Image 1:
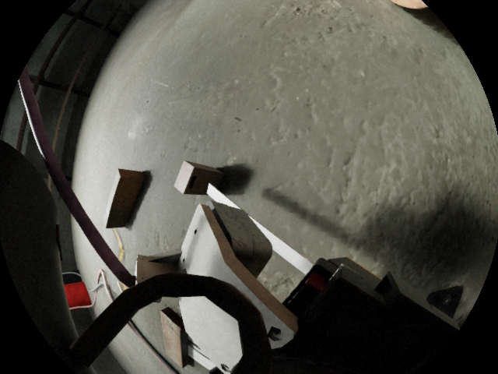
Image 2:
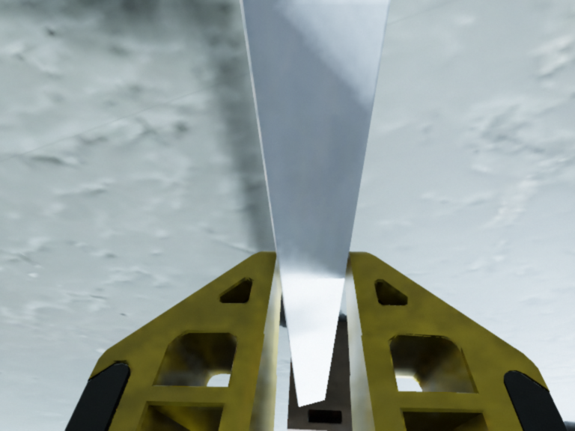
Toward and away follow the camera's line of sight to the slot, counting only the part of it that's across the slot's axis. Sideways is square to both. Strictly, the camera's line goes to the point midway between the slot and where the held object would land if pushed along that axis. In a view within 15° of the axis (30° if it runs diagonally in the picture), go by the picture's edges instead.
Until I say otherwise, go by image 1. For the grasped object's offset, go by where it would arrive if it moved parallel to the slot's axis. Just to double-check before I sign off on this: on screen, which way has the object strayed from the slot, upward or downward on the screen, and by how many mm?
Upward, 7 mm
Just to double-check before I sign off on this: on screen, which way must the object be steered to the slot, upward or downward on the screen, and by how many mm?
Downward, 7 mm
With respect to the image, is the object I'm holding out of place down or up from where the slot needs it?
up
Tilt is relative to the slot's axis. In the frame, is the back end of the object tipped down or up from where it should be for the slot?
down
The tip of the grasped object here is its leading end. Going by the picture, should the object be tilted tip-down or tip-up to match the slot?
tip-down
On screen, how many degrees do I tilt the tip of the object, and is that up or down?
3.9°, down
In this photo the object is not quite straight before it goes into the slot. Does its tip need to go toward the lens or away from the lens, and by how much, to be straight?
Toward the lens, 5.7°
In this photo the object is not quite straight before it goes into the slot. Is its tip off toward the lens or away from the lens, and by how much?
Away from the lens, 5.7°
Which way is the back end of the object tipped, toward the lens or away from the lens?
Toward the lens
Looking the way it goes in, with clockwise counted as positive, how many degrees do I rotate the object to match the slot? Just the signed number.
+16.7
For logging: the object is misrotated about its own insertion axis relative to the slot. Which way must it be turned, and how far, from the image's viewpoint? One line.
clockwise 16.7 degrees
